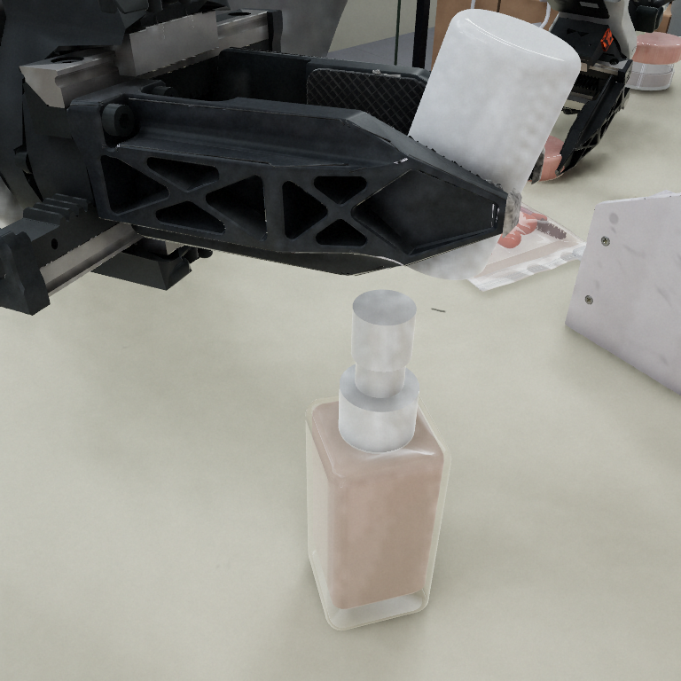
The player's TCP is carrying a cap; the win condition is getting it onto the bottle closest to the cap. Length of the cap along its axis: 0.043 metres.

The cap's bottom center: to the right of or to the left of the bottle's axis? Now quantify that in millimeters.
8 mm right
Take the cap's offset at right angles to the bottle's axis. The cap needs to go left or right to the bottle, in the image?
Left
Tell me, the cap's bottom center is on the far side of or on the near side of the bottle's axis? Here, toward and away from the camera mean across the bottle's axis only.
Near side
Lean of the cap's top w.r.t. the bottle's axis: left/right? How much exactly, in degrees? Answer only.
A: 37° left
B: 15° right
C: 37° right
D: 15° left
B
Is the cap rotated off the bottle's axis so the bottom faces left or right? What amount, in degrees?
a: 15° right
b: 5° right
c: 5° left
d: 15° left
d
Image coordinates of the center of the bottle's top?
(384, 303)
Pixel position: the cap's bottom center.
(429, 244)
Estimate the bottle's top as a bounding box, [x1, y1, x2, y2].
[352, 286, 416, 322]
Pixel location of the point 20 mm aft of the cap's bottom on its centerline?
(467, 155)
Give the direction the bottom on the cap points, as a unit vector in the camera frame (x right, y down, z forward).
[-0.27, 0.73, 0.62]
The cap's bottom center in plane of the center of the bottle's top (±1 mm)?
No
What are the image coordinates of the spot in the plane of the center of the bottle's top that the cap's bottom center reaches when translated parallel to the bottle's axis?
(422, 314)
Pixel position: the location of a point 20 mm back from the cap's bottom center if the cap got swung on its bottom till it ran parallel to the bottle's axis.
(440, 149)
